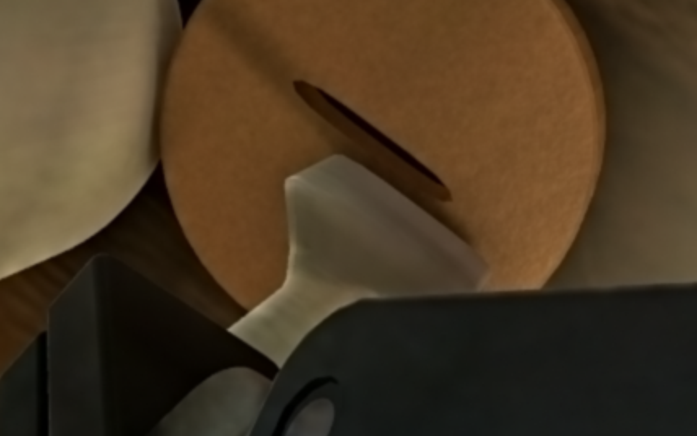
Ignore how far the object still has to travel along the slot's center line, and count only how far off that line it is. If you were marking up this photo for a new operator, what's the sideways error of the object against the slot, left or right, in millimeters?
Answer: Right, 7.5 mm
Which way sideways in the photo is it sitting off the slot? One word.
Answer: right
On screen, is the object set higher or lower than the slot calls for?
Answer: lower
